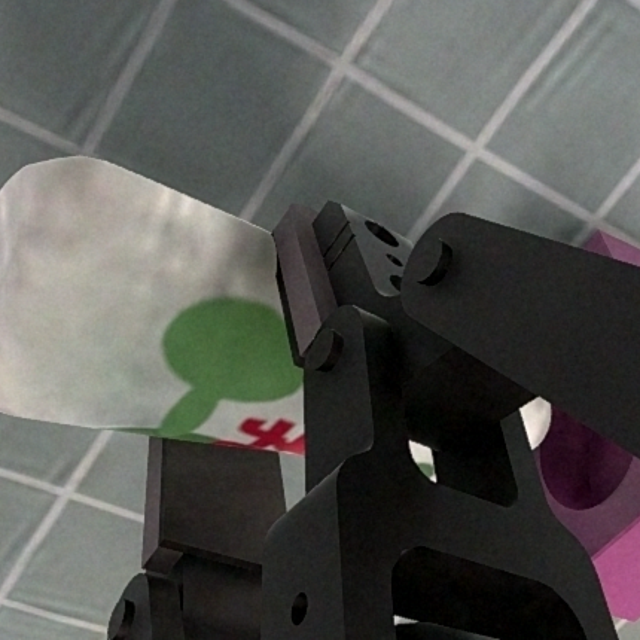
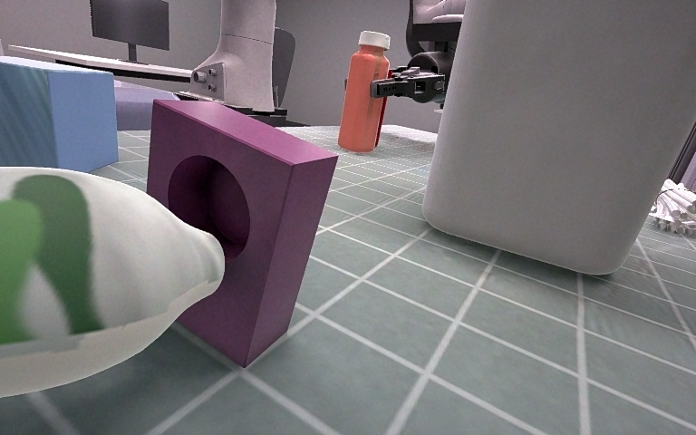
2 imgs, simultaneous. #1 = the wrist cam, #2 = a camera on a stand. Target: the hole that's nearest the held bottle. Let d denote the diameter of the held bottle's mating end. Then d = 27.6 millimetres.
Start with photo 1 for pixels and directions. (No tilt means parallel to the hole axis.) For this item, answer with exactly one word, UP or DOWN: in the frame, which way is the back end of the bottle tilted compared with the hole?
DOWN

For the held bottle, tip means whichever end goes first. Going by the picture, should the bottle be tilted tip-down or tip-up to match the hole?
tip-down

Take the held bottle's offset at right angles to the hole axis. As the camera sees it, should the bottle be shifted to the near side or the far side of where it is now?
the near side

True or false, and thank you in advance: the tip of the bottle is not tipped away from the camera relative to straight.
False
